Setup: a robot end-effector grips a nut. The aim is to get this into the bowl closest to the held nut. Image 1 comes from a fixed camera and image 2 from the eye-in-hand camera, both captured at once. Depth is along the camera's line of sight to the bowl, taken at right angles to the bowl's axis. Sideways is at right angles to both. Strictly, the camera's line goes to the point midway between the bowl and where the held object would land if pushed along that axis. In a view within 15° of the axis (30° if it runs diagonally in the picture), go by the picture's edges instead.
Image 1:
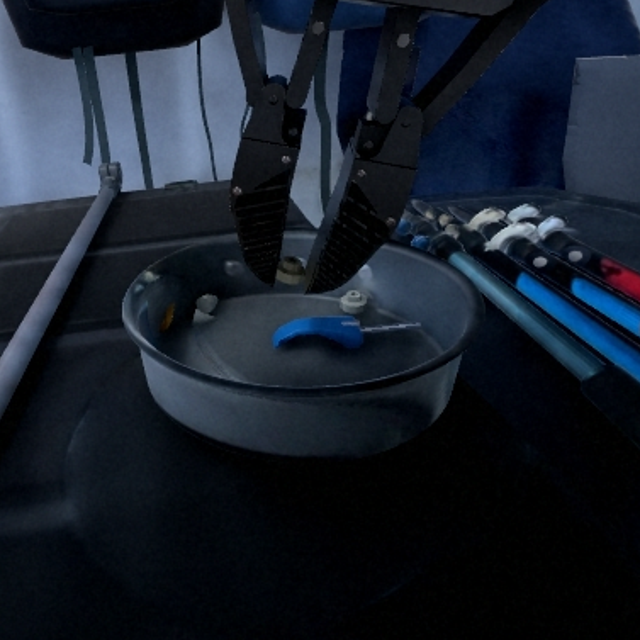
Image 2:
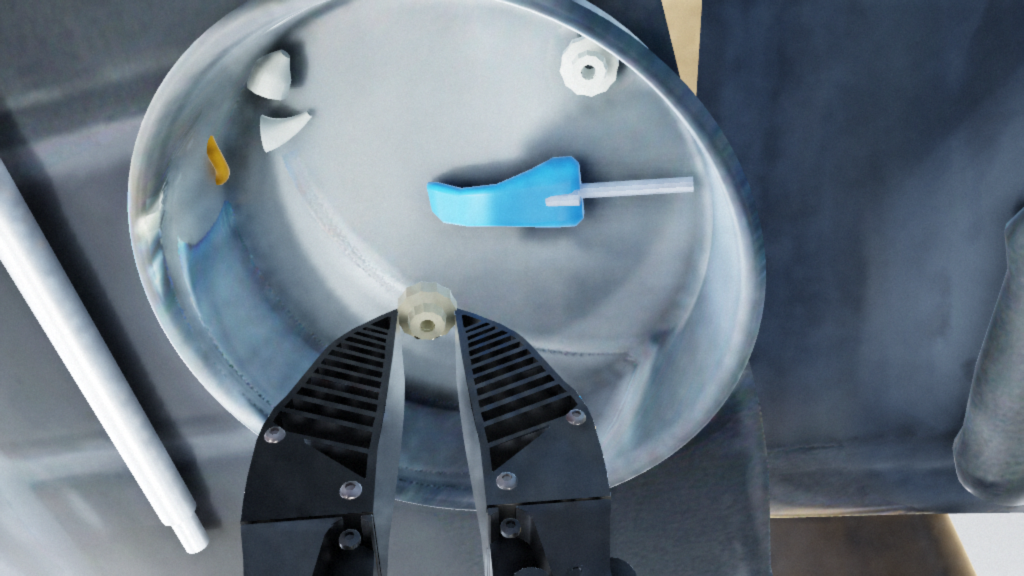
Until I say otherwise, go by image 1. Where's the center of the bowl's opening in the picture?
(290, 287)
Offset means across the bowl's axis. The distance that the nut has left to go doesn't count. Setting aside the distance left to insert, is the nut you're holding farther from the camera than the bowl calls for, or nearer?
Farther
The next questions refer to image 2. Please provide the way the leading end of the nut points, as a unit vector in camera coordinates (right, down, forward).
[-0.11, -0.56, 0.82]
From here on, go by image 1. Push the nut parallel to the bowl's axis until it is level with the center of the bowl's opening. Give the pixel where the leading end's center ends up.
(288, 286)
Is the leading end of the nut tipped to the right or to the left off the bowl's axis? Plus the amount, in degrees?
Left, 13 degrees
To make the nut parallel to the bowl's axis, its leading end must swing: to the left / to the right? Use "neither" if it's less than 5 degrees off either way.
Right
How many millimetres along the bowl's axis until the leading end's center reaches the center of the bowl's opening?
5.1 mm
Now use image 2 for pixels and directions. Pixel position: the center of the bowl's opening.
(435, 296)
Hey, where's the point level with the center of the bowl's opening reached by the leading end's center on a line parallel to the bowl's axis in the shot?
(431, 292)
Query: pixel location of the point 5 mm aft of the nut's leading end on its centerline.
(427, 316)
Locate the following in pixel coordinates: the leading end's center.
(426, 304)
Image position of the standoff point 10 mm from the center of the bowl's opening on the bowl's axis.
(426, 319)
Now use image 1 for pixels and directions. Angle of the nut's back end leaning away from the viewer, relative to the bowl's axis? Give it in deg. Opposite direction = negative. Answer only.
-2
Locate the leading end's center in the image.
(288, 277)
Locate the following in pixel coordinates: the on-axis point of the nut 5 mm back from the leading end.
(290, 267)
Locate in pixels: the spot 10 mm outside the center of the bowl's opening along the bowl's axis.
(290, 268)
